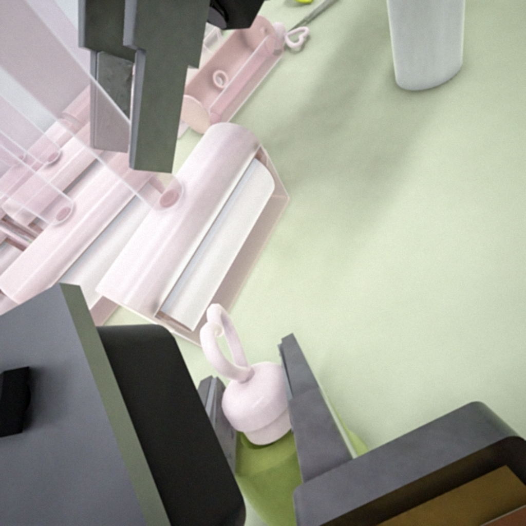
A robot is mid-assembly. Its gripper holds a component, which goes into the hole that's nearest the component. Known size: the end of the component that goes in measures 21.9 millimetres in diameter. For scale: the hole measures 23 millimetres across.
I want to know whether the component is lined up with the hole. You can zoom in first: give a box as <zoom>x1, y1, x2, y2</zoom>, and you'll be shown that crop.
<zoom>90, 246, 370, 526</zoom>
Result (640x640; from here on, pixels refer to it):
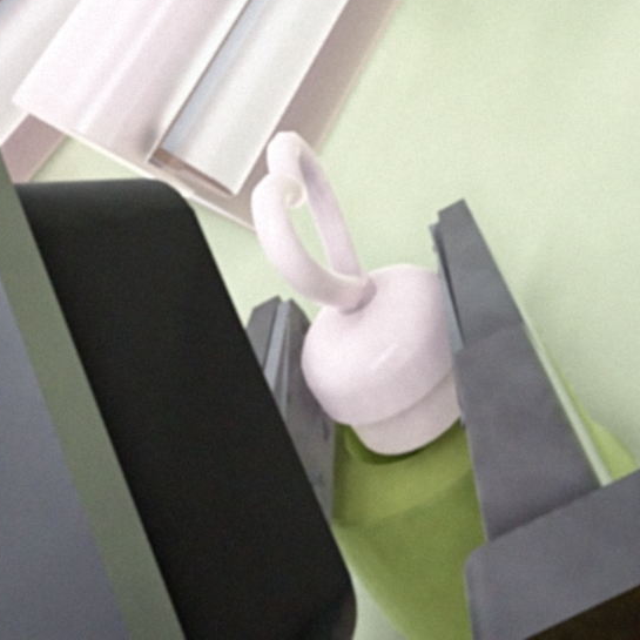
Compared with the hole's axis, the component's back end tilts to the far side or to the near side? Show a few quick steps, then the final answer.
Leading end at [417, 394]
30 mm back along its center line: [306, 218]
If it were straight, that would be at [303, 216]
The difference has a component of 3.4 px to the near side
At about 2.42 px/mm, that's 3.4 / 2.42 = 1.4 mm
Its back end leans asin(1.4 / 30) = 3° that way, so its leading end points to the far side
Final answer: Near side
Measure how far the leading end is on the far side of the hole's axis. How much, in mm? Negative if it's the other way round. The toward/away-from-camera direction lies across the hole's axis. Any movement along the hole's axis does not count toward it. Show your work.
Leading end at [417, 394], hole at [414, 394]
Gap along the axis ≈ 2.6 mm
Pushed straight in, it lands at [426, 409]
Its miss has a component of 19.0 px to the near side
Scale that way ≈ 4.19 px/mm
Offset = 19.0 / 4.19 = 4.5 mm
Final answer: -4.5
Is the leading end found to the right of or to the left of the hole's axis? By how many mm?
0.4 mm right
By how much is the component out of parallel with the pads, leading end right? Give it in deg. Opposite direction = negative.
0
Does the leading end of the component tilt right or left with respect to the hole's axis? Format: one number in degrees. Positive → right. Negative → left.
0
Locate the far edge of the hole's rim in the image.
[391, 359]
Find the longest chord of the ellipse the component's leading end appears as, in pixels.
141
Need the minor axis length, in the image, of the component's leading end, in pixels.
84
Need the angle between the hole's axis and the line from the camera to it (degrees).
58
